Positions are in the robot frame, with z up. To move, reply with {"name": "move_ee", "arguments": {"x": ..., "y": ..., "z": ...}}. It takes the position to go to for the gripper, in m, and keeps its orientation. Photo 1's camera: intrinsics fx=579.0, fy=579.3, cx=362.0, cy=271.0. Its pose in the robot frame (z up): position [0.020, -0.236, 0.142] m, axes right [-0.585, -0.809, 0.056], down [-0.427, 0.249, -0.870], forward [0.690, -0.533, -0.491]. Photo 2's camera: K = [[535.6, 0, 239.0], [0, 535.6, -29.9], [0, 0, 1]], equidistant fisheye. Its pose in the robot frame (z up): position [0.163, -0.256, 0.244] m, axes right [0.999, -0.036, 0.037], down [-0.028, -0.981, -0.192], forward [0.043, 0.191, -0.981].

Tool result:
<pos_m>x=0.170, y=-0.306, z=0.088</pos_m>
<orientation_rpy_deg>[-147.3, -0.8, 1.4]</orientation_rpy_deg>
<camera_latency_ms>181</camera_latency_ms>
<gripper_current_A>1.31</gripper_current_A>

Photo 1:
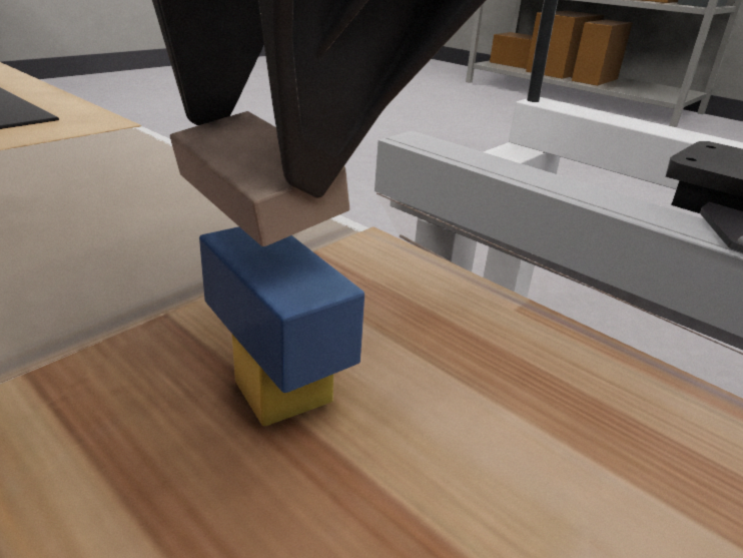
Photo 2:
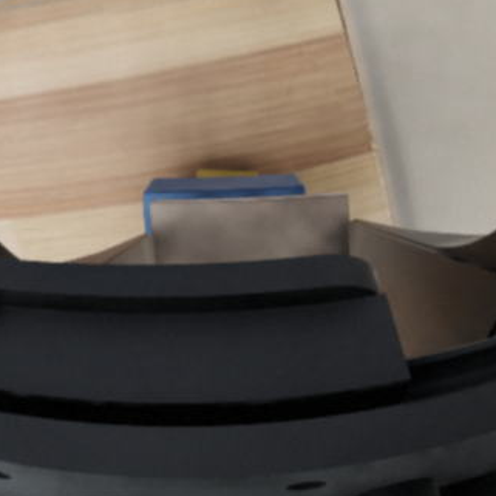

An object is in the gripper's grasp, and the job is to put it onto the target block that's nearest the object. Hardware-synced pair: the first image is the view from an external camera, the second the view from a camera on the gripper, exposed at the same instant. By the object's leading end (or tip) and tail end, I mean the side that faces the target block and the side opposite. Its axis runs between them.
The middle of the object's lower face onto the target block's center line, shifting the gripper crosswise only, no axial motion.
{"name": "move_ee", "arguments": {"x": 0.162, "y": -0.308, "z": 0.088}}
